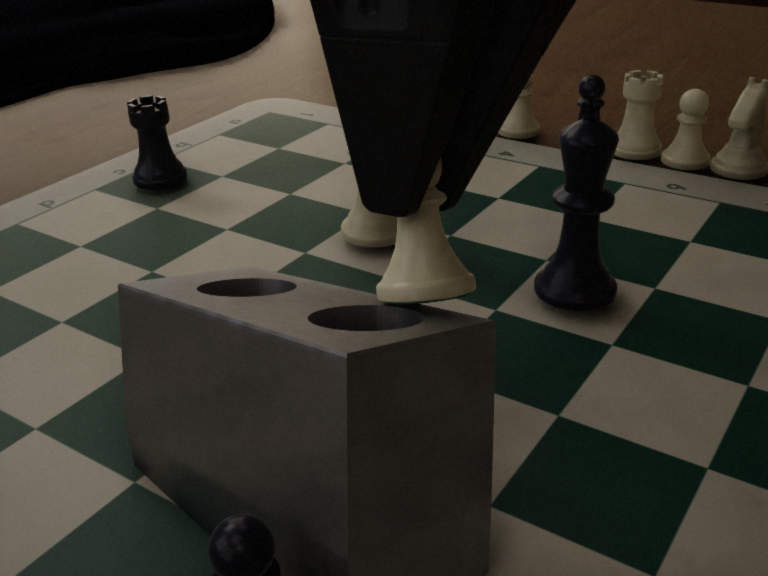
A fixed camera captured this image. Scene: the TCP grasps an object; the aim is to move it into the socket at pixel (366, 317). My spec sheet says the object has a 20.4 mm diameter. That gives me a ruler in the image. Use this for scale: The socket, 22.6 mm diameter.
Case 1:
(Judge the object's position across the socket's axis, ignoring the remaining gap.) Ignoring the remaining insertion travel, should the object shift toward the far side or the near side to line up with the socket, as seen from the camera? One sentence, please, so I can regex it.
It should shift toward the near side.
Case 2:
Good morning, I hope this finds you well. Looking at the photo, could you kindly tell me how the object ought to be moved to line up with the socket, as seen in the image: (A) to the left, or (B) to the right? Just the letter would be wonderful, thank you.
A
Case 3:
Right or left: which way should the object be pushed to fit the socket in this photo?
It should be pushed to the left.
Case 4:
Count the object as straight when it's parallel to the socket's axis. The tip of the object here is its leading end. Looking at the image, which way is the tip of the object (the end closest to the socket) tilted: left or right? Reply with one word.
right
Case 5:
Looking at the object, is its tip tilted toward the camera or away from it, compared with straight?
toward
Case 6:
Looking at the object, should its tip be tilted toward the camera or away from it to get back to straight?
away
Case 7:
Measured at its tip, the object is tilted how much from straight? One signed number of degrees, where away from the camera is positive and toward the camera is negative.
-4.2°
